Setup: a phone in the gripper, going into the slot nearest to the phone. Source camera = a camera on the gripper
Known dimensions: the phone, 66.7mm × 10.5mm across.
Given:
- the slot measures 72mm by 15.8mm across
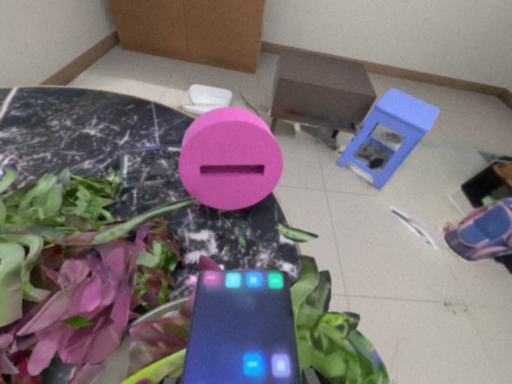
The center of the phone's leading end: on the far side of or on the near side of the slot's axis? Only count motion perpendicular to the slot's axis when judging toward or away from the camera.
far side

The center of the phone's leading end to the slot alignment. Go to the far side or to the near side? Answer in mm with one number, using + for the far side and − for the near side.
-16.4

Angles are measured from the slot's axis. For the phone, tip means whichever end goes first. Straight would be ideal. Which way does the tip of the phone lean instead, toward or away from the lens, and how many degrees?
Toward the lens, 8°

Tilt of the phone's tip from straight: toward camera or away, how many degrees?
Toward, 8°

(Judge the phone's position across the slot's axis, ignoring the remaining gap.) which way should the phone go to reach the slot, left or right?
right

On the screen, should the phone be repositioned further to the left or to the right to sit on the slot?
It should be repositioned further to the right.

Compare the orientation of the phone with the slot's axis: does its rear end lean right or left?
left

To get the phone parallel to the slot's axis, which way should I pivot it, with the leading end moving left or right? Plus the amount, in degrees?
10° left

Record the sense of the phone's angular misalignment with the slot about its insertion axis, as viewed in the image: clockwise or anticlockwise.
anticlockwise
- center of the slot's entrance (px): (232, 171)
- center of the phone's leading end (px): (244, 272)
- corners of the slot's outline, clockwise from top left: (199, 165), (264, 164), (263, 176), (200, 177)
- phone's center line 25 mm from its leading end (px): (243, 307)
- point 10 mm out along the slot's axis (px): (233, 175)
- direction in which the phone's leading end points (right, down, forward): [-0.02, -0.72, 0.69]
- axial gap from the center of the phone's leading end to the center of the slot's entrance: 117.9 mm
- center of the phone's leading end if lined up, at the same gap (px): (249, 257)
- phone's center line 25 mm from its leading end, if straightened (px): (249, 304)
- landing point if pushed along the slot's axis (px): (230, 183)
